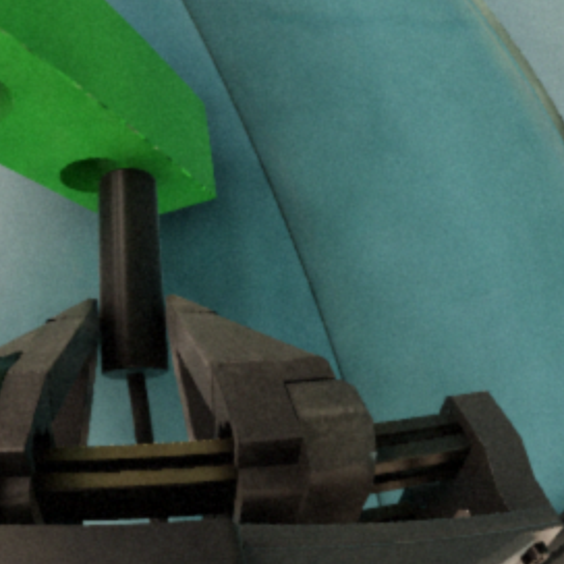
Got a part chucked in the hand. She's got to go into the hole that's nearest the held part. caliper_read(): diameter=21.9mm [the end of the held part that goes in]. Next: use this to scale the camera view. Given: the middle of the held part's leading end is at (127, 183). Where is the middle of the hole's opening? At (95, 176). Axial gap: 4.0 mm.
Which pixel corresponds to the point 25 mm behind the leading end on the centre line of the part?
(129, 242)
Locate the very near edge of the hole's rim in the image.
(94, 157)
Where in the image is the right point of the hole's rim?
(132, 174)
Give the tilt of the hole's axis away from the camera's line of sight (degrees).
61
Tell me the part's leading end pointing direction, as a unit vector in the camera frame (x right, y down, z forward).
[-0.06, -0.95, 0.31]
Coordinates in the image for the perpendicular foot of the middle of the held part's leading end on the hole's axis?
(95, 185)
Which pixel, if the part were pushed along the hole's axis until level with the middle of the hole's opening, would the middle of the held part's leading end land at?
(126, 173)
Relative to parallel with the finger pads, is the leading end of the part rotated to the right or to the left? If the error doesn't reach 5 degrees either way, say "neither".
neither
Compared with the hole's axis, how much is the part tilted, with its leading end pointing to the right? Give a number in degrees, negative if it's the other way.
1
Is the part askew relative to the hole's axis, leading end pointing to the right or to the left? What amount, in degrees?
1 degree right
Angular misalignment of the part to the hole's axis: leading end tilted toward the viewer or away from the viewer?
Away
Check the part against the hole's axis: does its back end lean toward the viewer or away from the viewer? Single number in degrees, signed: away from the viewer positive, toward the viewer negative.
-5
